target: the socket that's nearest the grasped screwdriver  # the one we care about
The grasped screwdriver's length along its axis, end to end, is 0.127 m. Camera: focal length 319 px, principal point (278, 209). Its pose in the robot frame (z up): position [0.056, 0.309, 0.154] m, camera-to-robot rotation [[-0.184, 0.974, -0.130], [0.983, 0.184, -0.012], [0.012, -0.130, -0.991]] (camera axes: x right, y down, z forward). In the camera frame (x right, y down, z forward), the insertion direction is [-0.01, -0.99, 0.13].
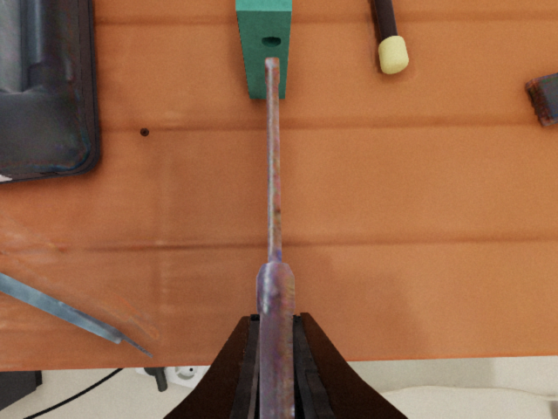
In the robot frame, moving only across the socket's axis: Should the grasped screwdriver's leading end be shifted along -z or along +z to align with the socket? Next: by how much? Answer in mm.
-z, 1.5 mm
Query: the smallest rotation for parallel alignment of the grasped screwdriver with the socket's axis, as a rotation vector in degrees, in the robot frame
[-1, 7, -1]
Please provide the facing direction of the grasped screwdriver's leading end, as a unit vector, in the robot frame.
[-0.97, -0.20, -0.12]
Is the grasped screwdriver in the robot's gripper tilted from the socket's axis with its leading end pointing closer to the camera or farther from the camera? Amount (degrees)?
Farther, 7 degrees
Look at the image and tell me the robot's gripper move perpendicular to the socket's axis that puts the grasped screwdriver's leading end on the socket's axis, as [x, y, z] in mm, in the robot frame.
[0.0, -0.2, -1.5]
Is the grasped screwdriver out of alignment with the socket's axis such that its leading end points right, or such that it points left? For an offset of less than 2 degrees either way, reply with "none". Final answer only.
none
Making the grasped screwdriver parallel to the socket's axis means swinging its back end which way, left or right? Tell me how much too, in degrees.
Left, 1 degree
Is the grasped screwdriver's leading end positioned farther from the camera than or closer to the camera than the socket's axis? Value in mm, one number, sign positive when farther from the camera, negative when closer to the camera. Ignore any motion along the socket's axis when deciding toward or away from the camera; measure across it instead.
-1.5
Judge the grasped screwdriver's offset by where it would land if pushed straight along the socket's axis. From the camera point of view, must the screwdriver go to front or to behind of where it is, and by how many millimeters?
To behind, 1.5 mm
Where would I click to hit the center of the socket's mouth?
(271, 42)
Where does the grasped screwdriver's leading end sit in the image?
(272, 59)
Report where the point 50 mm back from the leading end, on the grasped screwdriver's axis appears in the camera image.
(273, 191)
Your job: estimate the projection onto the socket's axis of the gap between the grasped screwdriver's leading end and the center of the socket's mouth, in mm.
7.6 mm
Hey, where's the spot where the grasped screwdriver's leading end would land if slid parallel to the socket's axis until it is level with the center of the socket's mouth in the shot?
(271, 39)
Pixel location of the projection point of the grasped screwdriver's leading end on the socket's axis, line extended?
(271, 61)
